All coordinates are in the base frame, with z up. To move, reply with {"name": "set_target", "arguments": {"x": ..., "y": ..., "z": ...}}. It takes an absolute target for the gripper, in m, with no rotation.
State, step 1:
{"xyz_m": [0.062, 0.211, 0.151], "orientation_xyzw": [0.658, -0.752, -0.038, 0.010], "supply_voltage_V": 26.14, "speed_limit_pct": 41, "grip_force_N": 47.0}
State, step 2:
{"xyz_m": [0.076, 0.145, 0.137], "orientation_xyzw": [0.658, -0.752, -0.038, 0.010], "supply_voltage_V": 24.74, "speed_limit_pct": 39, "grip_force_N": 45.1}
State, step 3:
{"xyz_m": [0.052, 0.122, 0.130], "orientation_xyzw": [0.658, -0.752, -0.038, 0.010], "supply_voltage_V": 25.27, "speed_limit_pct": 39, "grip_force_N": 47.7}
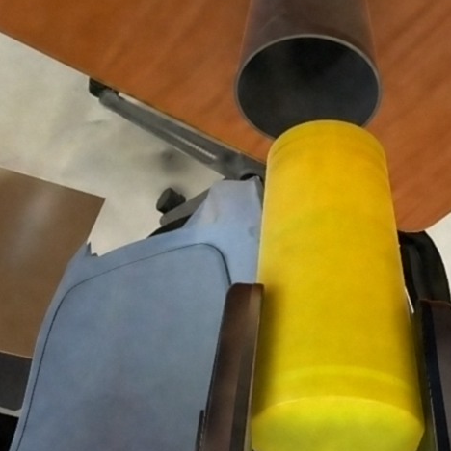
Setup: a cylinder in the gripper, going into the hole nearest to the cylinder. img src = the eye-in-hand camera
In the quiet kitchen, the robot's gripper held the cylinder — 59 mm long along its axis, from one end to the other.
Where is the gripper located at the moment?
[0.052, 0.122, 0.130]
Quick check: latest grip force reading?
47.7 N
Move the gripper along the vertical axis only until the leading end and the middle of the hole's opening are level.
{"name": "set_target", "arguments": {"x": 0.052, "y": 0.122, "z": 0.102}}
